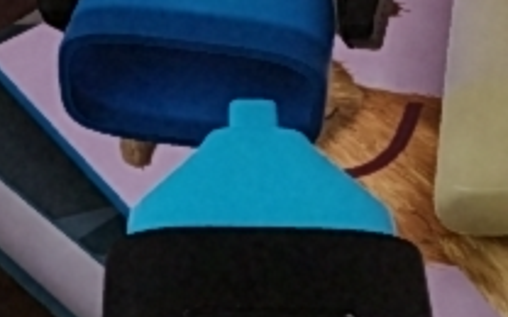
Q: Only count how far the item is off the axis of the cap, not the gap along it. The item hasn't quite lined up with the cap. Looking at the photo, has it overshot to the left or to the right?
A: It has overshot to the right.
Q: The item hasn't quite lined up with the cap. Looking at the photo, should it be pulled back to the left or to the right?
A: It should be pulled back to the left.
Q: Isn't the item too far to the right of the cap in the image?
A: Yes
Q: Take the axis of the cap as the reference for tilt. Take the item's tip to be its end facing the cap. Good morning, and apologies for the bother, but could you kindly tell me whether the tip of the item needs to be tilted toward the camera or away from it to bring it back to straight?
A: Toward
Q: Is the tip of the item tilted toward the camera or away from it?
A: away
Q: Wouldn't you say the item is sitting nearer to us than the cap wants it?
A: Yes
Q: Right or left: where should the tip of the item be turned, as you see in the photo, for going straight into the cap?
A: right
